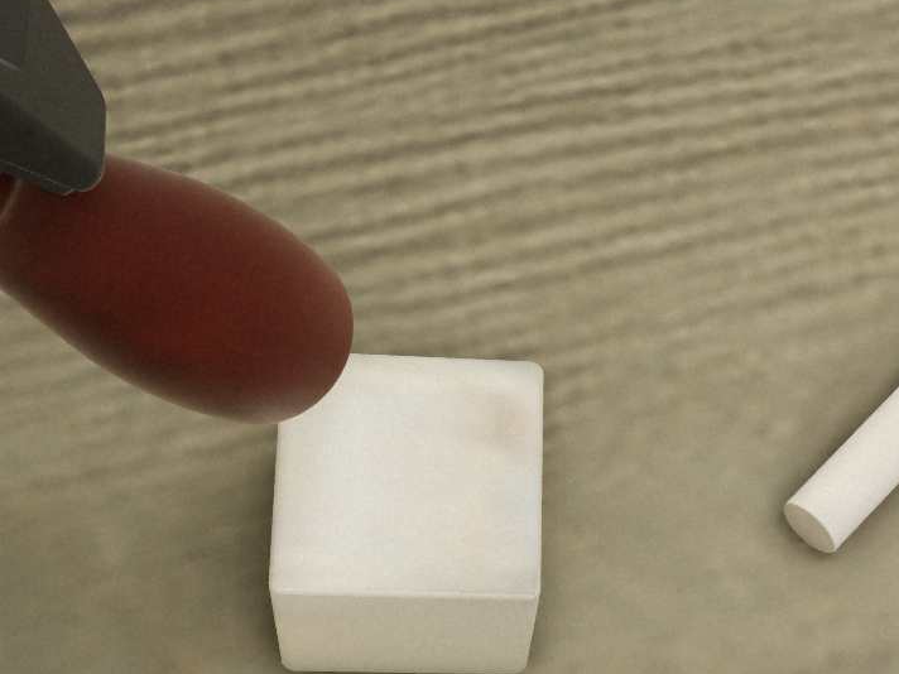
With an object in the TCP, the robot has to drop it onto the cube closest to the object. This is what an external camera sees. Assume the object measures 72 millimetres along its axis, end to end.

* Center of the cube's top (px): (409, 469)
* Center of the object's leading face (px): (269, 334)
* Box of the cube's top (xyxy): [267, 346, 542, 596]
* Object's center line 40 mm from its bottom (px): (43, 219)
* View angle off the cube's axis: 22.6°
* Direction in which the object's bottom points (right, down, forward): [0.21, 0.15, 0.97]
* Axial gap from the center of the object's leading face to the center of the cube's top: 38.2 mm
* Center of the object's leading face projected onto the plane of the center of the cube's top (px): (292, 486)
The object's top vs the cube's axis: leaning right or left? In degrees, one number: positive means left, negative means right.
22.4
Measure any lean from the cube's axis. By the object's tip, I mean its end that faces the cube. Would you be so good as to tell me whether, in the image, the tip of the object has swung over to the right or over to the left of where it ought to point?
It has swung 22.4° over to the right.
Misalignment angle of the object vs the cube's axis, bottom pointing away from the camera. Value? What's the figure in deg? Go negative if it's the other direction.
10.5
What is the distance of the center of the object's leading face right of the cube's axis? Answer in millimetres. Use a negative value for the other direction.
-12.8
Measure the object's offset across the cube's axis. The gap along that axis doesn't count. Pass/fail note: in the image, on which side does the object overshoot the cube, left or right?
Left
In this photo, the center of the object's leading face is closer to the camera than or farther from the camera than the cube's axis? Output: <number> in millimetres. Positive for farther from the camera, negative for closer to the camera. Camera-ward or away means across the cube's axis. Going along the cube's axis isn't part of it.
-1.0
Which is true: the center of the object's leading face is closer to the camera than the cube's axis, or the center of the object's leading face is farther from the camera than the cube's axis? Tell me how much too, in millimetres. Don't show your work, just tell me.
Closer, 1.0 mm
